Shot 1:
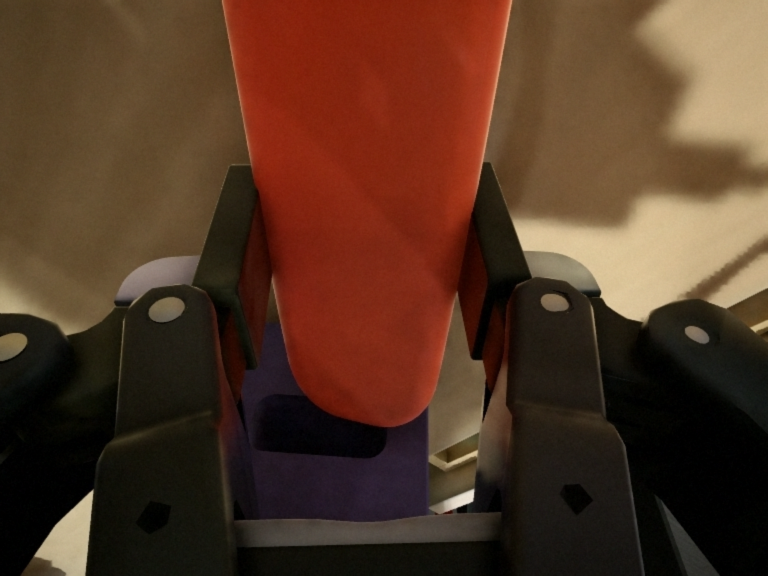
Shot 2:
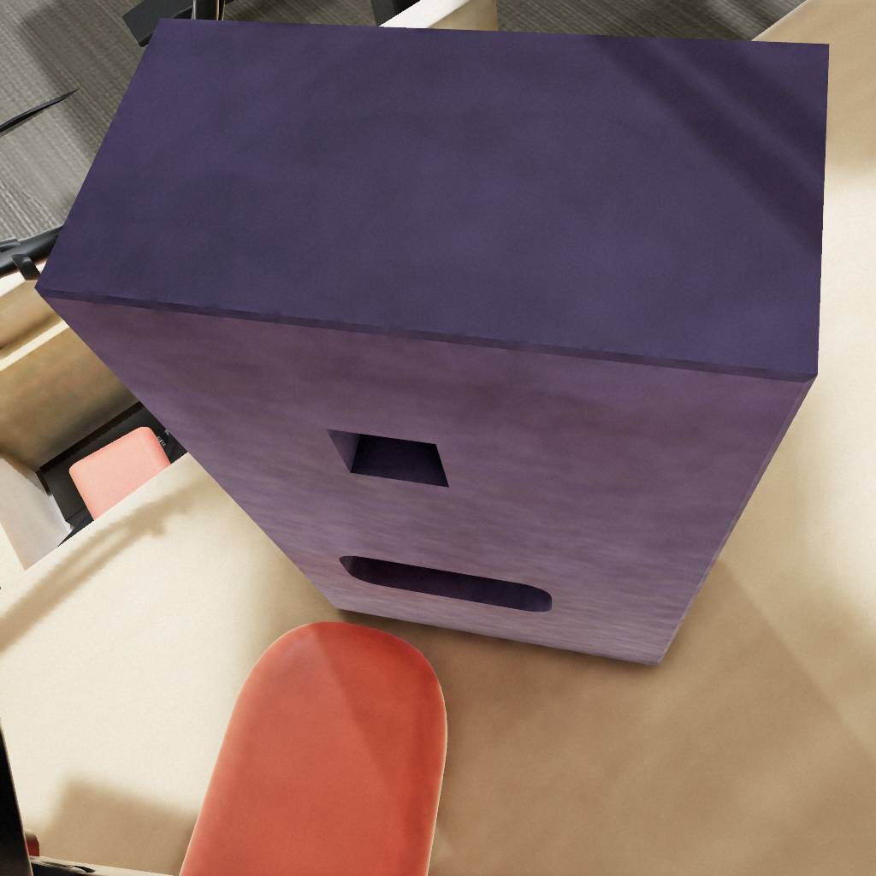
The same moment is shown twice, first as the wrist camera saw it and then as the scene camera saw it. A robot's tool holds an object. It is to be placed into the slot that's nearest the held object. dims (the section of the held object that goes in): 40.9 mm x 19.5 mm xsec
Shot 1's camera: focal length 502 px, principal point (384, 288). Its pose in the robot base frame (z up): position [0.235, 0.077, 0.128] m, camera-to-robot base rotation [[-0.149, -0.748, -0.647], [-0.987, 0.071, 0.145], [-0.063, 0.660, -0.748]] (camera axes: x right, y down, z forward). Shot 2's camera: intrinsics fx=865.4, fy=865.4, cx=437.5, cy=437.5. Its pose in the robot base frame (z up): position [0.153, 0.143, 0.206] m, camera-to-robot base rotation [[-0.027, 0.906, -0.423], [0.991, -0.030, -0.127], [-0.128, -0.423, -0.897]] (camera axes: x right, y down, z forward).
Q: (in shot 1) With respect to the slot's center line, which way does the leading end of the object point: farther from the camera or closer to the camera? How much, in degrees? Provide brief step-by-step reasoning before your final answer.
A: If it were straight, the object would be seen about 36° from end-on
It's seen about 35° from end-on
Its rear end leans 36 - 35 = 1° closer to the camera, so its leading end points farther from the camera
Answer: 1° farther
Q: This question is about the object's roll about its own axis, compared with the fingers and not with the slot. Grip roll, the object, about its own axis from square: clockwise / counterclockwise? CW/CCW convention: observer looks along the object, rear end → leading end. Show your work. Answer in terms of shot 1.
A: Across its leading end, its midline runs from (332, 393) to (400, 409)
Square in the fingers, that would run from (330, 402) to (401, 400)
So it's rolled about 17° clockwise
Answer: clockwise
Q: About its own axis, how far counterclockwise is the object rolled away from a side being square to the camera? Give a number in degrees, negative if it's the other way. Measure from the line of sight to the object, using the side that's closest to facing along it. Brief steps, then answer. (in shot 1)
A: Across its leading end, its midline runs from (332, 393) to (400, 409)
Square to the camera, that would run from (330, 401) to (401, 401)
So it's rolled about 16° clockwise
Answer: -16
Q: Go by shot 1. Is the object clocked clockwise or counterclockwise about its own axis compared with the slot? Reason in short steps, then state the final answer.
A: Across its leading end, its midline runs from (332, 393) to (400, 409)
Matched to the slot, that would run from (330, 398) to (401, 403)
So it's rolled about 11° clockwise
Answer: clockwise
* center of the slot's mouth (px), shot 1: (319, 424)
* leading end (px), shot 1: (366, 401)
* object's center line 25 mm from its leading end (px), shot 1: (366, 343)
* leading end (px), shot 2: (363, 632)
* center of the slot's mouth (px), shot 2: (445, 584)
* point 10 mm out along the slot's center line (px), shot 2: (434, 635)
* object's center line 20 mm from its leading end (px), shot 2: (337, 738)
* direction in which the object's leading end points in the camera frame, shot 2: [0.20, -0.89, 0.40]
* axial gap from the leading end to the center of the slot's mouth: 11.6 mm
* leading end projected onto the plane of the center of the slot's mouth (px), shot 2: (377, 574)
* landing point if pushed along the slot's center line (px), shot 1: (365, 423)
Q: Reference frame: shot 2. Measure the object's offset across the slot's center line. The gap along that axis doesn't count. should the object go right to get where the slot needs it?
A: yes
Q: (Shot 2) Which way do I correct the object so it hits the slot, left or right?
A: right
